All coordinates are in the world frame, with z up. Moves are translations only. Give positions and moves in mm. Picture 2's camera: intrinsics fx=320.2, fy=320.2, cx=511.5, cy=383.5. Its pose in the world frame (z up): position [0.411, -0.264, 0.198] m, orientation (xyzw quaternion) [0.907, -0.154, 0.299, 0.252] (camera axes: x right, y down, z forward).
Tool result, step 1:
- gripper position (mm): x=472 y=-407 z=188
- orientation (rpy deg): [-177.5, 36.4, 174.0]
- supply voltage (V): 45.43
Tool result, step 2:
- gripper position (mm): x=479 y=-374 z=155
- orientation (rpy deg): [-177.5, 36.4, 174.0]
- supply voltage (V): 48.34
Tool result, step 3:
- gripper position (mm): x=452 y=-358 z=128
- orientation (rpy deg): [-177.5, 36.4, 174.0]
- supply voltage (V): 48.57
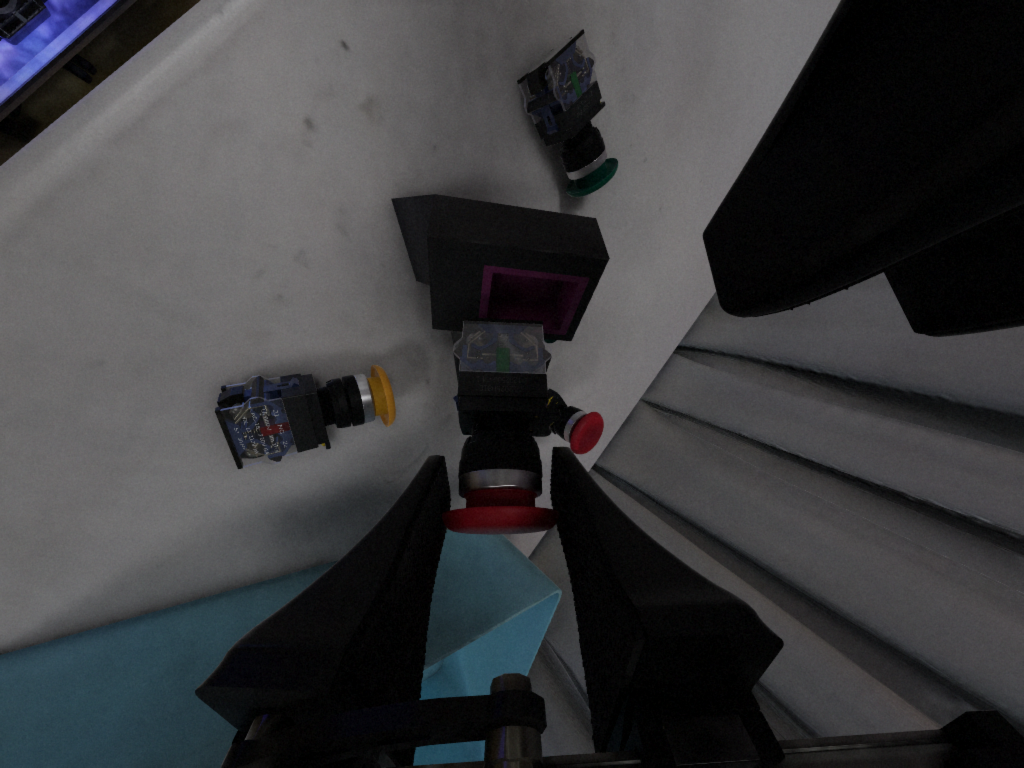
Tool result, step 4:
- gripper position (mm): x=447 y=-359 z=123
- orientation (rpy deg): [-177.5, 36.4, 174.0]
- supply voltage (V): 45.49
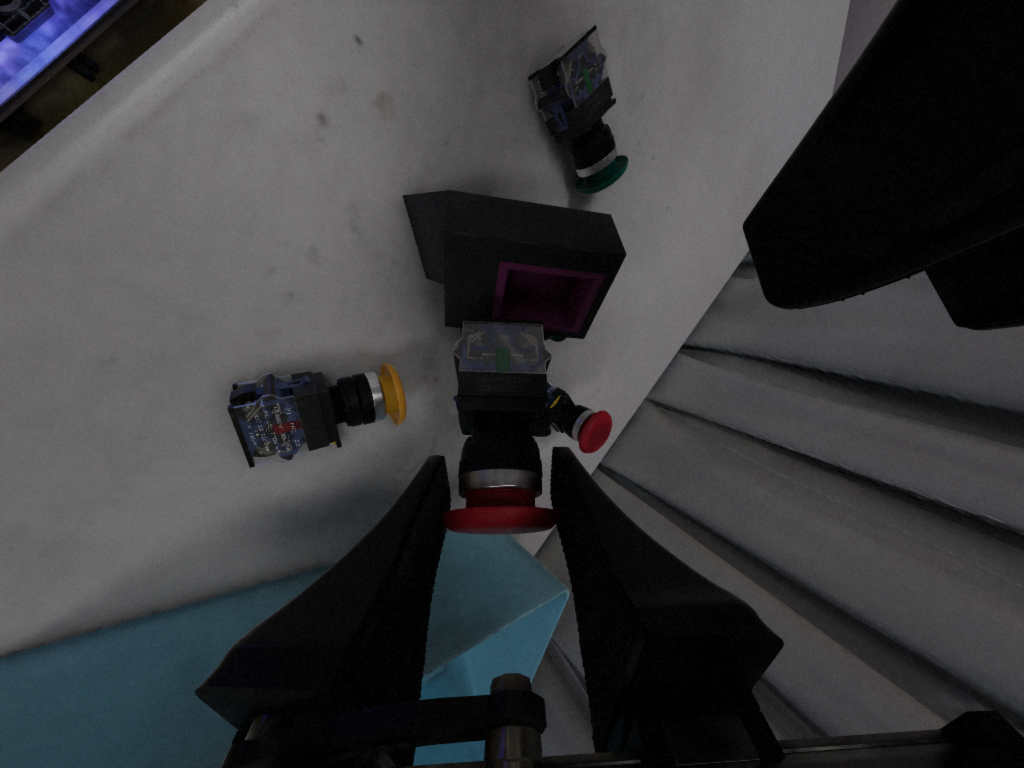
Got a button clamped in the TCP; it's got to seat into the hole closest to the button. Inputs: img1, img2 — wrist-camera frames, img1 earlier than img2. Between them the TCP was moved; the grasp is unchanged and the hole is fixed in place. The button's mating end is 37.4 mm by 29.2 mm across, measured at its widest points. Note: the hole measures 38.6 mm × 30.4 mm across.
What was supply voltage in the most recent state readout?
45.49 V
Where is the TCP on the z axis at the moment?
123
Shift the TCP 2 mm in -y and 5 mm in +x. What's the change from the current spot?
x=5 y=-2 z=0
